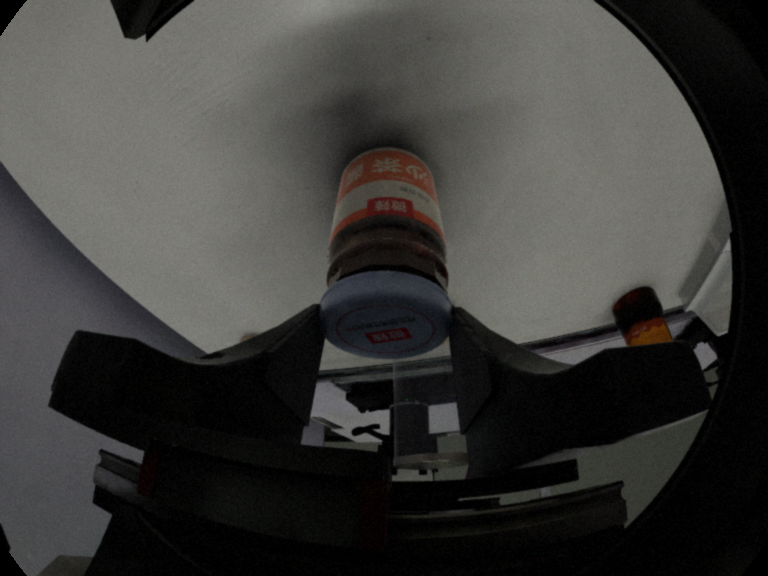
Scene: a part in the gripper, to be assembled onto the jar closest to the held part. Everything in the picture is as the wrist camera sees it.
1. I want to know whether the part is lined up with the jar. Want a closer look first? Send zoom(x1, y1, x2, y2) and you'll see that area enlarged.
zoom(320, 190, 540, 410)
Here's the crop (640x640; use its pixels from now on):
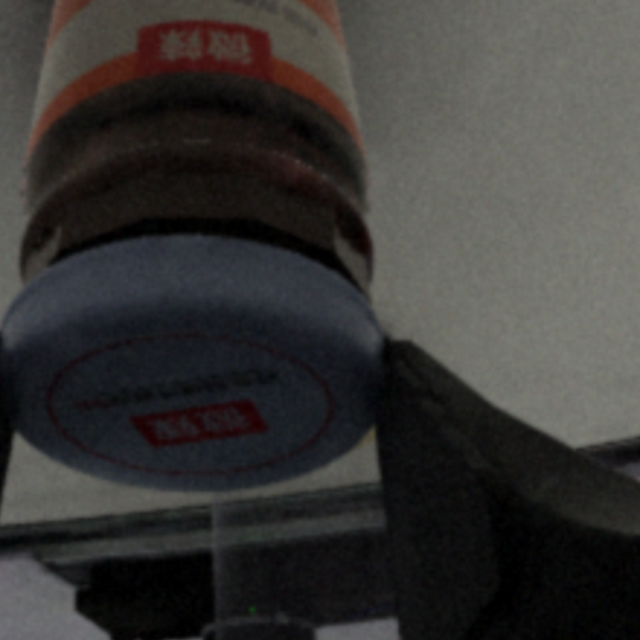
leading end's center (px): (191, 356)
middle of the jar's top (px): (196, 330)
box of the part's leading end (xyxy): [1, 232, 383, 442]
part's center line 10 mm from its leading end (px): (189, 409)
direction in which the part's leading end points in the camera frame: [0.02, -0.80, 0.60]
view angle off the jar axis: 56°
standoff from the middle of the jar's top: 1.0 mm
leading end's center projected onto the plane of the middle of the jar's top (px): (191, 350)

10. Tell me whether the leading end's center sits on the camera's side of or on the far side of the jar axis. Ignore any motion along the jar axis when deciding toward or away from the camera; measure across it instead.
far side

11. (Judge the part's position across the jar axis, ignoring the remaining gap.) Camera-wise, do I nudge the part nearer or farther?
nearer

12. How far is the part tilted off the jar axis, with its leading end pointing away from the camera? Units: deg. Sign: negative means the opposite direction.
0

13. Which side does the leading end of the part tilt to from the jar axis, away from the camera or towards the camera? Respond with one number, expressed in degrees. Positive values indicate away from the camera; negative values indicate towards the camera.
0

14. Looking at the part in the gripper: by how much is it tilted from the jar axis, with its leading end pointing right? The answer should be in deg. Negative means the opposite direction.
1
